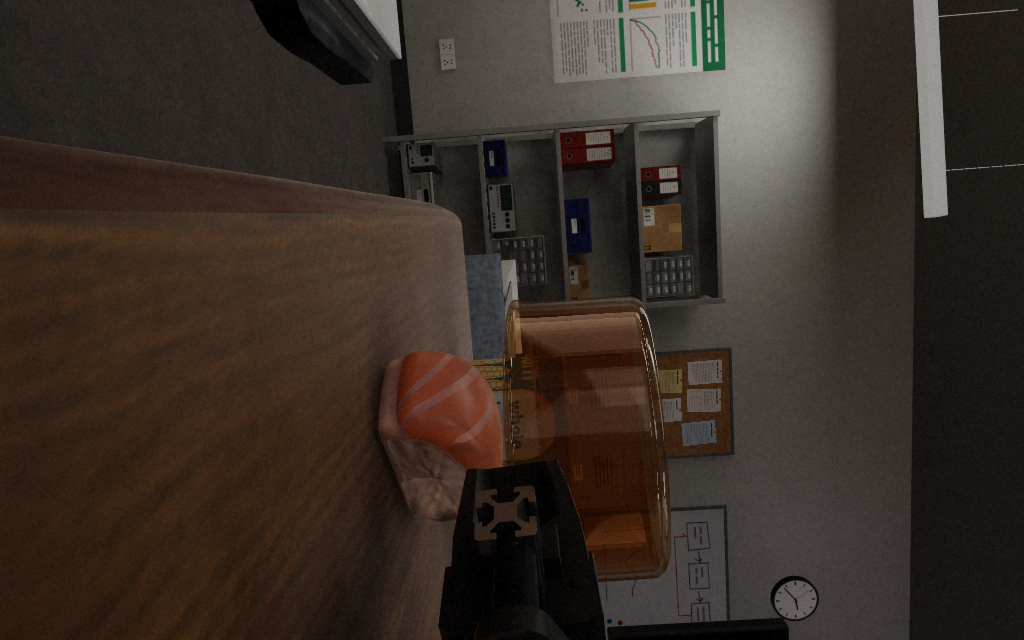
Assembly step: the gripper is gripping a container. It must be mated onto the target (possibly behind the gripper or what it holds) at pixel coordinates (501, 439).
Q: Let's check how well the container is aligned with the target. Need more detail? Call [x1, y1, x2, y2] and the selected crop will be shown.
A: [340, 180, 800, 640]
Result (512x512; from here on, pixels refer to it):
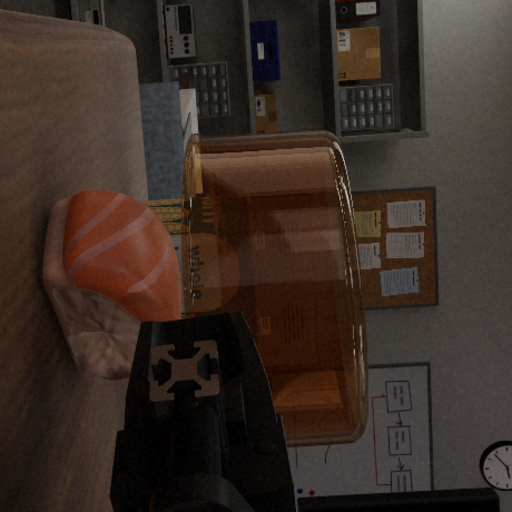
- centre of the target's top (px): (180,288)
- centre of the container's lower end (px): (205,288)
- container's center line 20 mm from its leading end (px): (279,284)
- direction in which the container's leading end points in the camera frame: [-0.99, 0.08, 0.12]
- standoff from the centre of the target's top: 6.7 mm
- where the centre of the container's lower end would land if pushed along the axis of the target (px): (180,290)
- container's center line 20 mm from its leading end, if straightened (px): (279,283)

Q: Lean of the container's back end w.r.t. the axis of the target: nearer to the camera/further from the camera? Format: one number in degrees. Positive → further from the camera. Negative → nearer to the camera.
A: -5

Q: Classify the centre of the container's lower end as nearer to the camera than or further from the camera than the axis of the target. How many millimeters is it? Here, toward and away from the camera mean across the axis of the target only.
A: Unclear from this view: probably between 2.0 mm nearer and 18.0 mm further. A closer look or another angle would help.

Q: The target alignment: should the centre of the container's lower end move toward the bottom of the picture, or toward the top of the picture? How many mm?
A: 0.4 mm up
